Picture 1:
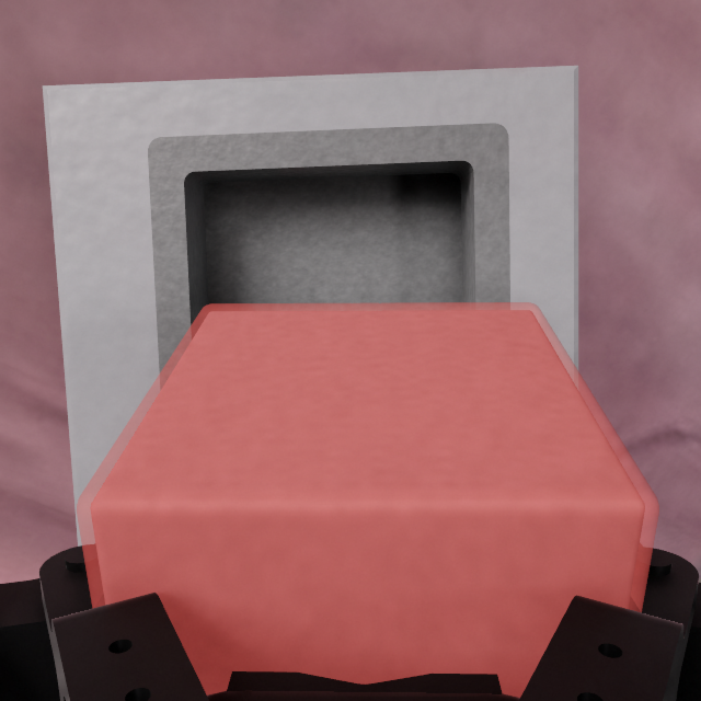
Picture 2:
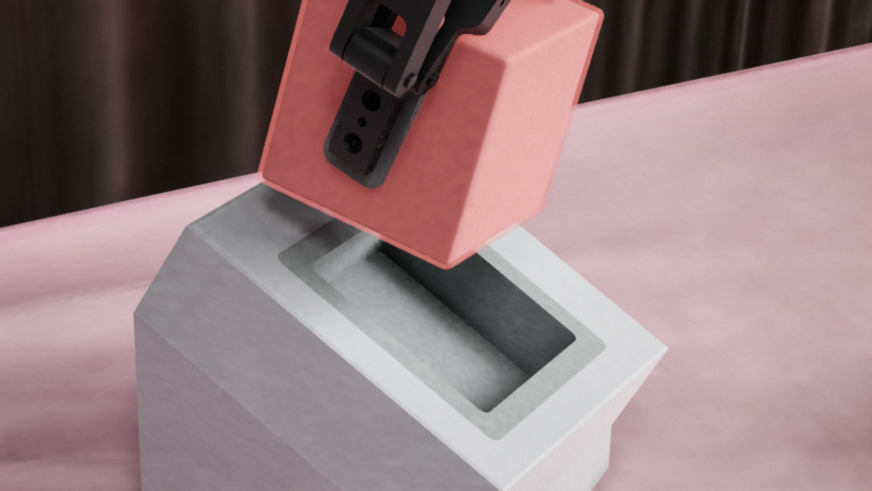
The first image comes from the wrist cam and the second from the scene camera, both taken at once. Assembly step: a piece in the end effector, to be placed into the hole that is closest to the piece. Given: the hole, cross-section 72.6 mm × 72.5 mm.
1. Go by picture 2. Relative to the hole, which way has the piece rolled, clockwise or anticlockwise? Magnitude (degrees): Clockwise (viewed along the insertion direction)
1.7° clockwise
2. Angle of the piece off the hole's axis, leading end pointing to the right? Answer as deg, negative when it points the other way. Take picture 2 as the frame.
16.1
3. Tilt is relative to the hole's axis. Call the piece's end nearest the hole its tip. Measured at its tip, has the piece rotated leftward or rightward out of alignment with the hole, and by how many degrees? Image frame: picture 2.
Rightward, 16.1°
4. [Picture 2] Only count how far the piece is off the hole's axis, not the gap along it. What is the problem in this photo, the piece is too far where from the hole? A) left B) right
A
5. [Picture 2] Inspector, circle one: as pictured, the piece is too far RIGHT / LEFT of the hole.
Left
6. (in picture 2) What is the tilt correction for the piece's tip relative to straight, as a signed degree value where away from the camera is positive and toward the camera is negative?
+4.8°
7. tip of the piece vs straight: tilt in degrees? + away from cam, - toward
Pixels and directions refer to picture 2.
-4.8°
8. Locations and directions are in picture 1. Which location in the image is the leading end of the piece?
[368, 448]
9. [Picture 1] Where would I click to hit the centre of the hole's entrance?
[331, 312]
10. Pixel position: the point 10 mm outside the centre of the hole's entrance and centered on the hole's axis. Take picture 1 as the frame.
[330, 314]
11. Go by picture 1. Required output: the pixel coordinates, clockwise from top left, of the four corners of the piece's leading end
[199, 300], [540, 300], [513, 575], [224, 572]
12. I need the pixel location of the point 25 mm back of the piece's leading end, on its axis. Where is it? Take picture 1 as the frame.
[367, 515]
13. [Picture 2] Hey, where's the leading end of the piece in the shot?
[402, 196]
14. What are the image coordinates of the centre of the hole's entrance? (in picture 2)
[447, 302]
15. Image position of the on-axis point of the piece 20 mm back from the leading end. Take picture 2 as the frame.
[418, 139]
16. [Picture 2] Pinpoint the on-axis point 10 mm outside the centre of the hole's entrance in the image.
[462, 280]
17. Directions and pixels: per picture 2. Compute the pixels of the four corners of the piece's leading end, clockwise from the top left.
[252, 180], [361, 126], [547, 212], [447, 272]
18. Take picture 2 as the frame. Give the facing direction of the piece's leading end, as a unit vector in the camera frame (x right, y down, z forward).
[-0.25, 0.87, 0.41]
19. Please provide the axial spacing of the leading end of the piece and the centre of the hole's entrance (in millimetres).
24.3
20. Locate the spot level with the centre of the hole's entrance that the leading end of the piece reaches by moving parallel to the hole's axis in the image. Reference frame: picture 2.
[366, 252]
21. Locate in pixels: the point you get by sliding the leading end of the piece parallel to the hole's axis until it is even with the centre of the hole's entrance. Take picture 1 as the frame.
[367, 425]
